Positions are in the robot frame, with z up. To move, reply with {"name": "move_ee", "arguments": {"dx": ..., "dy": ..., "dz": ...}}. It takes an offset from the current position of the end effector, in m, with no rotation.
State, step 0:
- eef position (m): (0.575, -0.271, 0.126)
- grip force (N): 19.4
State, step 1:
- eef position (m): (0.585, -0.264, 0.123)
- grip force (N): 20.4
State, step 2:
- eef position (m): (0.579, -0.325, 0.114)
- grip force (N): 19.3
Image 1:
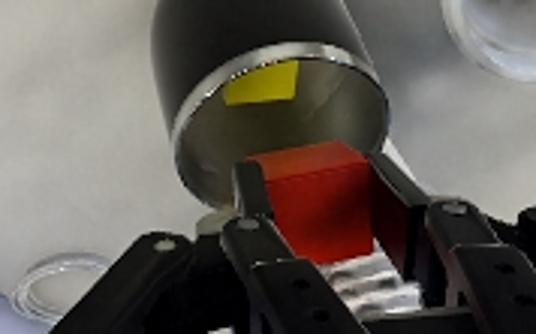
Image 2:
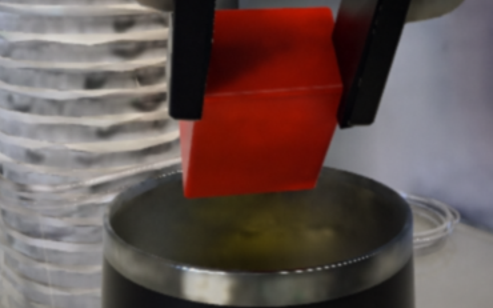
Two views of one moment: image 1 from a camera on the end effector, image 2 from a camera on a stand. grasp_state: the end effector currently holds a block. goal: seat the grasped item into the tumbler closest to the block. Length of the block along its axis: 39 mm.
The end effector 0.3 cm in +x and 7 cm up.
{"name": "move_ee", "arguments": {"dx": 0.003, "dy": 0.000, "dz": 0.070}}
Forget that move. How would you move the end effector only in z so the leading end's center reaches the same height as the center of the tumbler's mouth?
{"name": "move_ee", "arguments": {"dx": 0.000, "dy": 0.000, "dz": -0.012}}
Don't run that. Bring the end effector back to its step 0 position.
{"name": "move_ee", "arguments": {"dx": -0.004, "dy": 0.054, "dz": 0.012}}
